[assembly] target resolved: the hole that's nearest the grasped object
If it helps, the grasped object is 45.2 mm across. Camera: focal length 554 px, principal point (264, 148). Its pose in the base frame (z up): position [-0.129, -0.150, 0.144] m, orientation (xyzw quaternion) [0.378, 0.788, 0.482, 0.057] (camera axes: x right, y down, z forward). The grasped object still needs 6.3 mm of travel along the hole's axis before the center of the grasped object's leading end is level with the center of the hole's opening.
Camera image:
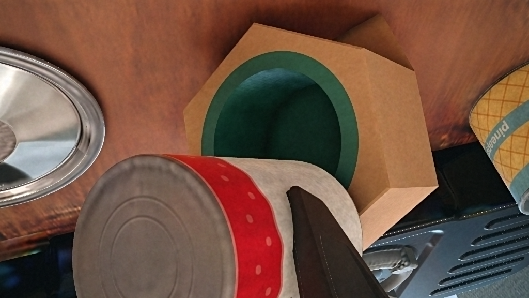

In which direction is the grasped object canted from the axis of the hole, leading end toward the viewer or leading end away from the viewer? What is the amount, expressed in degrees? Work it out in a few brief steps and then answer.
If it were straight, the grasped object would be seen about 32° from end-on
It's seen about 31° from end-on
Its tail end leans 32 - 31 = 1° toward the viewer, so its leading end points away from the viewer
Answer: 1° away
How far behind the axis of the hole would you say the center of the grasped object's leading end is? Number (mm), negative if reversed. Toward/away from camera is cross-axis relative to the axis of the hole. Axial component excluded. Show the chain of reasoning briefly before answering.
Leading end at (293, 237), hole at (272, 144)
Gap along the axis ≈ 6.3 mm
Pushed straight in, it lands at (304, 235)
Its miss has a component of 28.7 px toward the viewer
Scale that way ≈ 2.72 px/mm
Offset = 28.7 / 2.72 = 10.6 mm
Answer: -10.6
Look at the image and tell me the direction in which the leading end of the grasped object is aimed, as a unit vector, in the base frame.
[0.01, 0.97, -0.26]
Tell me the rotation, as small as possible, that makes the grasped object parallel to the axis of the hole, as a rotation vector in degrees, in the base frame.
[1, 0, 1]
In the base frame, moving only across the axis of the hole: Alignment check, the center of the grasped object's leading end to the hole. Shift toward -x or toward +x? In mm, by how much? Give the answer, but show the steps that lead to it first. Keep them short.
Move toward the bottom of the picture ≈ -28.6 mm, along [0.48, 0.22, 0.85]
Move away from the viewer ≈ 10.6 mm, along [0.87, -0.12, -0.47]
x: -28.6 × 0.48 + 10.6 × 0.87 = -4.5 mm
Answer: 4.5 mm -x
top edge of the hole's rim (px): (270, 69)
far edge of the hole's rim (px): (213, 149)
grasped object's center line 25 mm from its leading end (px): (244, 245)
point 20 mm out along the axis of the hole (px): (234, 140)
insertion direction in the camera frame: [0.56, 0.04, 0.83]
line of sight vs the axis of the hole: 34°
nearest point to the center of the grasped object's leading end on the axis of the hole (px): (261, 143)
